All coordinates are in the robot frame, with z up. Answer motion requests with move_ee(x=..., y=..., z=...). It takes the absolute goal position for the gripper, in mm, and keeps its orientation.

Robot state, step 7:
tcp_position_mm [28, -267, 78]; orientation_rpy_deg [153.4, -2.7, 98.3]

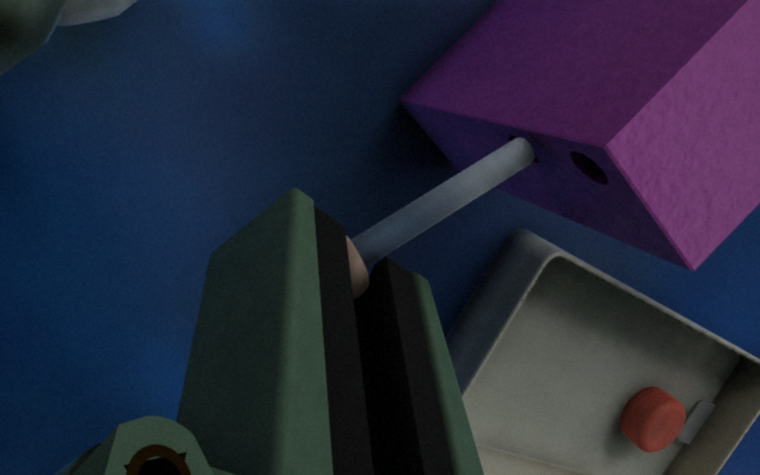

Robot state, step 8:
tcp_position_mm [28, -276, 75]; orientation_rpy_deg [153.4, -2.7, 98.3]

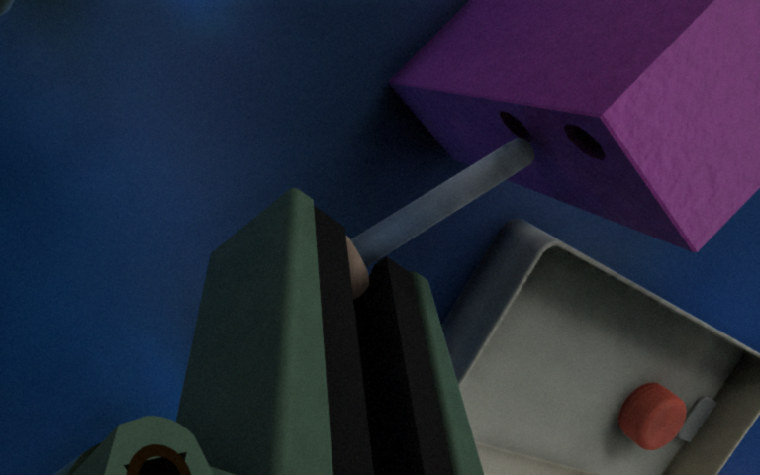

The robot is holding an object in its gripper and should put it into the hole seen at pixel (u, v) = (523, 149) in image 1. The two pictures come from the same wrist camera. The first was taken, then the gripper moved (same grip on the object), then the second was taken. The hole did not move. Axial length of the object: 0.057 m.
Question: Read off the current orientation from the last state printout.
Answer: [153.4, -2.7, 98.3]

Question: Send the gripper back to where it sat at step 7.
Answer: move_ee(x=28, y=-267, z=78)
